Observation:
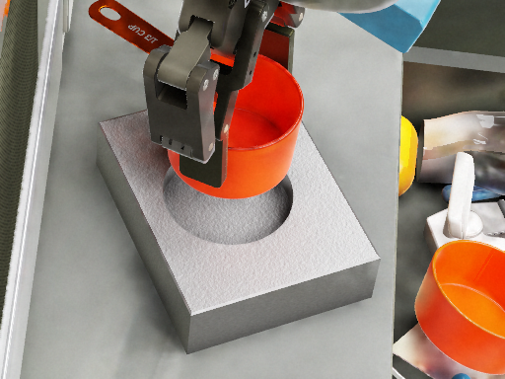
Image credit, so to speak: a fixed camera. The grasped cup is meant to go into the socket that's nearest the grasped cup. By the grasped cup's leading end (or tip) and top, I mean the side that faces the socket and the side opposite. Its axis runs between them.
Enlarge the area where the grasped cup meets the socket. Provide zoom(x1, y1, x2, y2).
zoom(110, 60, 350, 300)
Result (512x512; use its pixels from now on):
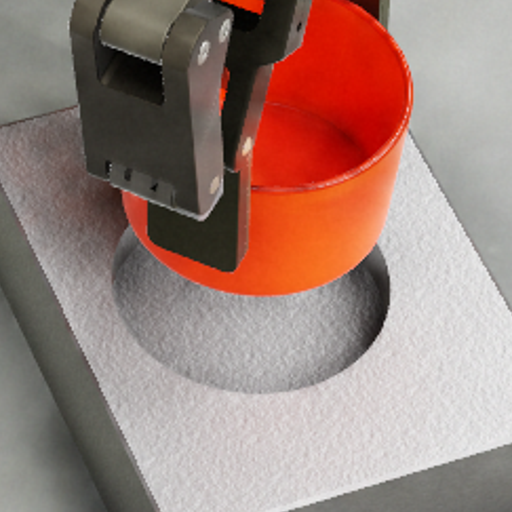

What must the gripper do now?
Move the grasped cup 1.5 mm right and 11.6 mm toward the camera. Then slide it straight in.

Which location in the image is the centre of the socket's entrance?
(251, 281)

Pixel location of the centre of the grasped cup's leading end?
(254, 199)

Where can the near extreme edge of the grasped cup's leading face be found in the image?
(242, 299)

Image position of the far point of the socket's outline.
(263, 175)

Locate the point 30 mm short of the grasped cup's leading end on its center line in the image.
(264, 110)

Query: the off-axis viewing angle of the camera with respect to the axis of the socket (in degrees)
39°

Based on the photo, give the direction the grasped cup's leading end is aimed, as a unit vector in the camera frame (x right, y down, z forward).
[-0.08, 0.64, 0.76]

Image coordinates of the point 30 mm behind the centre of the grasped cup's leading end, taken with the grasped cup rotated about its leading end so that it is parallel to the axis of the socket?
(264, 112)

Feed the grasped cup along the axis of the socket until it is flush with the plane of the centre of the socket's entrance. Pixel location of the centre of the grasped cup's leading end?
(249, 242)

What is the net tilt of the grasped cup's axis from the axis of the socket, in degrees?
1°
